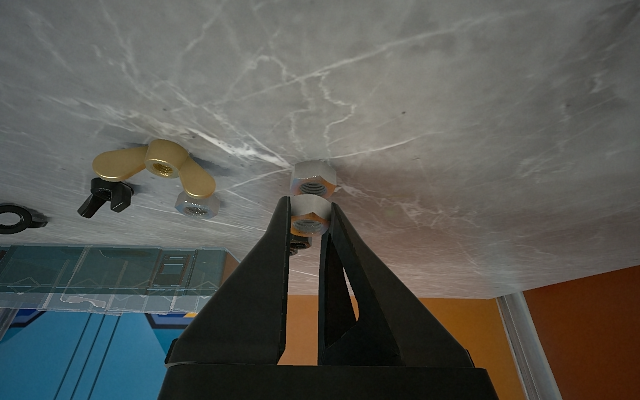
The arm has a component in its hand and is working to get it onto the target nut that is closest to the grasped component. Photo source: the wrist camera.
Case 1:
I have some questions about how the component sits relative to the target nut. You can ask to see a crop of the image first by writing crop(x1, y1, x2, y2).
crop(230, 160, 330, 260)
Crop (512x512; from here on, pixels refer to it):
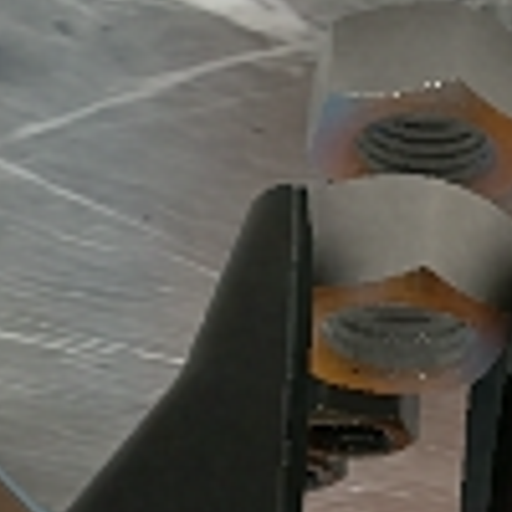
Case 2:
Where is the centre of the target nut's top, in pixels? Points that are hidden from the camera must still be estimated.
(422, 156)
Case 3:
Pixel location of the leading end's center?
(400, 237)
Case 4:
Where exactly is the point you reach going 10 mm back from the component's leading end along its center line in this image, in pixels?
(395, 325)
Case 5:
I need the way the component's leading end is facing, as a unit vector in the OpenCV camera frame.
[0.02, -0.84, 0.55]
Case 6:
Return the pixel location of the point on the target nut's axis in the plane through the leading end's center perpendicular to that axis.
(419, 248)
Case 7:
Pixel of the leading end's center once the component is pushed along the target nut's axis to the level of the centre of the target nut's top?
(404, 144)
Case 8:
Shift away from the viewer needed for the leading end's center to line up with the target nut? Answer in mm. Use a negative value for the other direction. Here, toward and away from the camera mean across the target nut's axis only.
2
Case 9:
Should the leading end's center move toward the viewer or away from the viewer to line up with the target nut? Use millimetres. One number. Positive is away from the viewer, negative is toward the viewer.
2
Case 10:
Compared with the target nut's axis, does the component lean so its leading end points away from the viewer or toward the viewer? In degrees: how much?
3.9° away
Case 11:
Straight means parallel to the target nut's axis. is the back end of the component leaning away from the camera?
no
